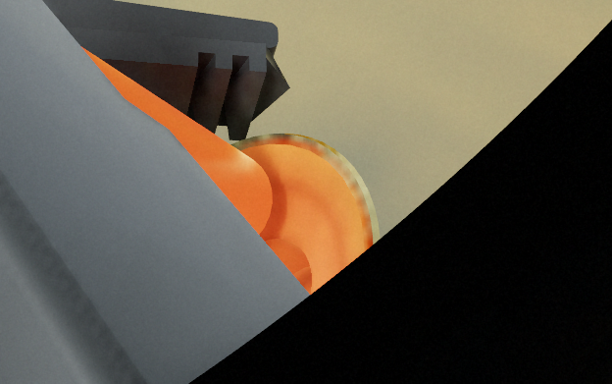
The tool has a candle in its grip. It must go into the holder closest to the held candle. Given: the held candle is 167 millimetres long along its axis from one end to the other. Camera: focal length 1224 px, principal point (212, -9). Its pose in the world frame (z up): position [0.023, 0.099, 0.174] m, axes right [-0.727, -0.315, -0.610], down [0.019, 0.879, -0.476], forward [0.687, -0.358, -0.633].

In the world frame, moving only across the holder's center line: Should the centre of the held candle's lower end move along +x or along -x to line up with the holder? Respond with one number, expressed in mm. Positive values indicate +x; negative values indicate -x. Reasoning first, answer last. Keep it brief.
Move down in the image ≈ 6.2 mm, along [0.26, 0.96, 0.00]
Move farther from the camera ≈ -5.1 mm, along [0.96, -0.26, 0.00]
x: 6.2 × 0.26 + -5.1 × 0.96 = -3.3 mm
Answer: -3.3

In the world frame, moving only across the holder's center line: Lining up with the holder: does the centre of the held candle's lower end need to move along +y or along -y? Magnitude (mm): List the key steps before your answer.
Move down in the image ≈ 6.2 mm, along [0.26, 0.96, 0.00]
Move farther from the camera ≈ -5.1 mm, along [0.96, -0.26, 0.00]
y: 6.2 × 0.96 + -5.1 × -0.26 = 7.3 mm
Answer: 7.3 mm +y

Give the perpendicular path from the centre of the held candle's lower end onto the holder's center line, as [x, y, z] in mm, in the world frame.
[-3.2, 7.4, 0.0]

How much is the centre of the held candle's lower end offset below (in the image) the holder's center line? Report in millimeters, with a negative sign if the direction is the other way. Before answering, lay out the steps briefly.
Leading end at (229, 204), holder at (240, 276)
Gap along the axis ≈ 1.9 mm
Pushed straight in, it lands at (239, 211)
Its miss has a component of 56.0 px up in the image
Scale that way ≈ 8.97 px/mm
Offset = 56.0 / 8.97 = 6.2 mm
Answer: -6.2

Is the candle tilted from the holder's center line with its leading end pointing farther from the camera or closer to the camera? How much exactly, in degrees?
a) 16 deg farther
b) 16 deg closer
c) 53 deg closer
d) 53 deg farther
a

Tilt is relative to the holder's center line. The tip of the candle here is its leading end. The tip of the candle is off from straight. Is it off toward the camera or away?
away

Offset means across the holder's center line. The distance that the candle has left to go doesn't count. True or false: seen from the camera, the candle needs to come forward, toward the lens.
True

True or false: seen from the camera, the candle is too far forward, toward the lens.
False

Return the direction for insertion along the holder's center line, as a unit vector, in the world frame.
[0.00, 0.00, -1.00]

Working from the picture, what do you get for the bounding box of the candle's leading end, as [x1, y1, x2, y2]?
[183, 155, 275, 255]

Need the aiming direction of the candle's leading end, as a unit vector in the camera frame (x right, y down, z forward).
[0.43, 0.38, 0.82]

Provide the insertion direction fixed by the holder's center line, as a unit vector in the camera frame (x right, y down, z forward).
[0.61, 0.48, 0.63]

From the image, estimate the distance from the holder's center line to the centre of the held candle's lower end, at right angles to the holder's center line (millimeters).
8.0
